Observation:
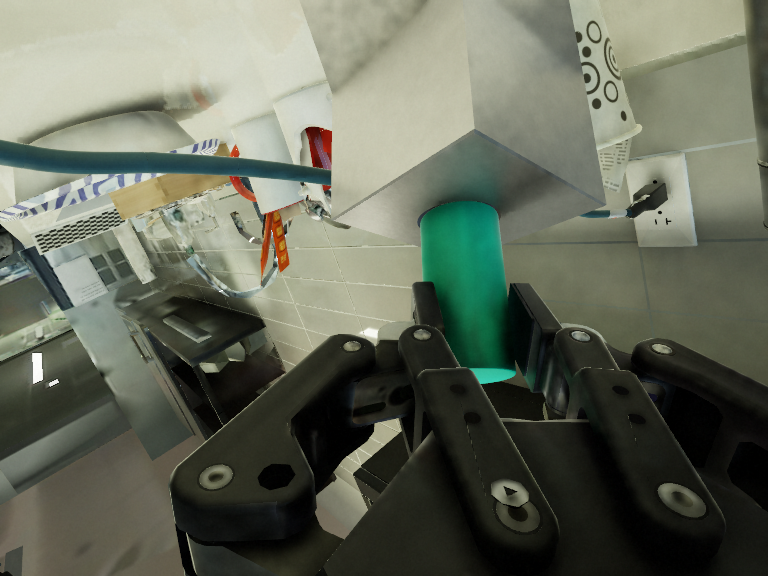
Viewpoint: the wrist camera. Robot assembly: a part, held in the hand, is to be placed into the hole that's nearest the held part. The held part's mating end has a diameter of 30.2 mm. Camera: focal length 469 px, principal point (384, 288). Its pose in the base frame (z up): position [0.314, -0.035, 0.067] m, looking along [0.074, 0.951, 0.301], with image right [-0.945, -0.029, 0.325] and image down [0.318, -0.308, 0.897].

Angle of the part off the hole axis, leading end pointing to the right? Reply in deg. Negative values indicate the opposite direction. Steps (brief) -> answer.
Leading end at (458, 220)
50 mm back along its center line: (469, 345)
If it were straight, that would be at (468, 347)
The difference has a component of 1.7 px to the right
At about 2.86 px/mm, that's 1.7 / 2.86 = 0.6 mm
Its tail end leans asin(0.6 / 50) = 1° that way, so its leading end points to the left
Answer: -1

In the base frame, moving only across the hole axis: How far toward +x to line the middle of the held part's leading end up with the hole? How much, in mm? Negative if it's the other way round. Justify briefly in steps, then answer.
Move to the right ≈ 0.0 mm, along [-0.97, -0.16, 0.20]
Move away from the viewer ≈ 2.3 mm, along [-0.01, 0.80, 0.60]
x: 0.0 × -0.97 + 2.3 × -0.01 = 0.0 mm
Answer: 0.0

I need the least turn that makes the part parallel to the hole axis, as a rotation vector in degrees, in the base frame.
[-4, 0, 1]

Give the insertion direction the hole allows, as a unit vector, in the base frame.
[-0.26, 0.57, -0.78]

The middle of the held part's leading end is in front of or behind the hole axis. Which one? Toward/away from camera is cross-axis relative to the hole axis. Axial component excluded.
In front

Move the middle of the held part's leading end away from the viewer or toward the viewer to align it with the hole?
Away
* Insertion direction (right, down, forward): [-0.02, -0.96, 0.29]
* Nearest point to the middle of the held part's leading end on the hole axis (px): (458, 222)
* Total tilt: 5°
